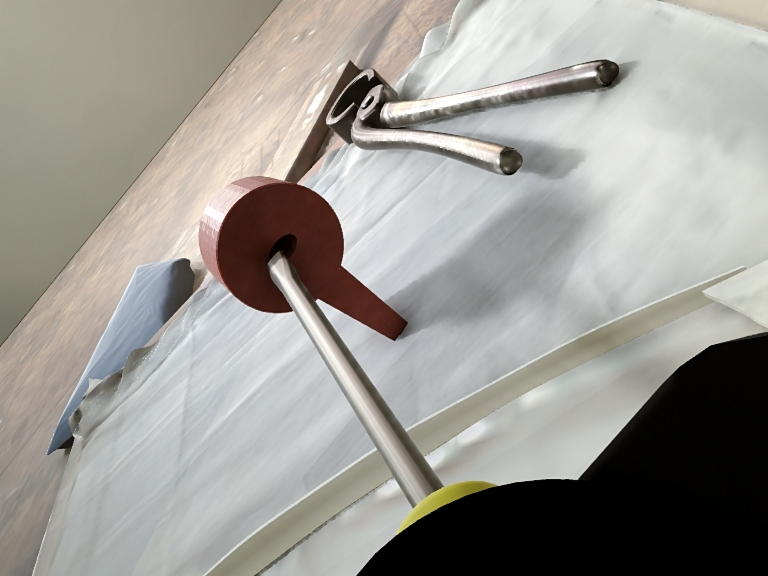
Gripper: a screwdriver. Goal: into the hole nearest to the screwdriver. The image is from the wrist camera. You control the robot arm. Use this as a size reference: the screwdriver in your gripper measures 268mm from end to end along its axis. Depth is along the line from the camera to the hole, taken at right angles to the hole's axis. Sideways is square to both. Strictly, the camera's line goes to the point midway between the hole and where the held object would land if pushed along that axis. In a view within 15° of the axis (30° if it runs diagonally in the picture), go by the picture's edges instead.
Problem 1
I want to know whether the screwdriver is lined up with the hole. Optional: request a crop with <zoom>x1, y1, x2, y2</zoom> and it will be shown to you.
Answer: <zoom>230, 220, 330, 320</zoom>
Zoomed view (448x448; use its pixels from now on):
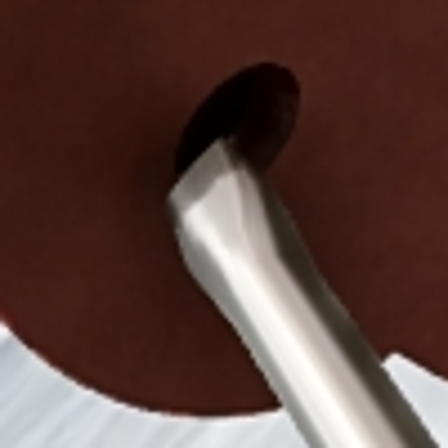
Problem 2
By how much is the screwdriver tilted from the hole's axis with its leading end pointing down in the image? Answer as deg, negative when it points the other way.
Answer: -10
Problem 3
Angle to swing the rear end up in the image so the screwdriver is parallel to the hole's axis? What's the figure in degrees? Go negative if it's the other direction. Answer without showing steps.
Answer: +10
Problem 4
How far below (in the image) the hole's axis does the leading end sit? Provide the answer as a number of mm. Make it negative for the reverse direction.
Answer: +5
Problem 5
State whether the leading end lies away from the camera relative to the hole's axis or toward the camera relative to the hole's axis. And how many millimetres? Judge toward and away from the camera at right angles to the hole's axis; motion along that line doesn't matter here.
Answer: 2 mm toward
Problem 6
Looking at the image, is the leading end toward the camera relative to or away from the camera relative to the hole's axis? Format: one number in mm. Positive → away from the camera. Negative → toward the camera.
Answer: -2
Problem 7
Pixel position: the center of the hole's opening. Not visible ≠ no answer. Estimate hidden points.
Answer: (237, 132)
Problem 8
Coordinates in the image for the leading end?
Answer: (194, 172)
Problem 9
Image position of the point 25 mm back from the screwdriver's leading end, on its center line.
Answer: (263, 278)
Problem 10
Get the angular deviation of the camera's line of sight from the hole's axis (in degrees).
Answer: 20
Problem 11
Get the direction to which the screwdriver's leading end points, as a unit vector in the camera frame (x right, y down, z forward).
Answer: [-0.35, -0.36, 0.86]
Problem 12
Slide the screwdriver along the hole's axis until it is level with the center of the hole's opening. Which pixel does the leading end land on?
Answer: (188, 168)
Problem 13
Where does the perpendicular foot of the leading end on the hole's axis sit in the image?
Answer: (243, 135)
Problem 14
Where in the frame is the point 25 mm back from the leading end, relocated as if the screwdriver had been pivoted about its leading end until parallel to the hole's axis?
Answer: (289, 230)
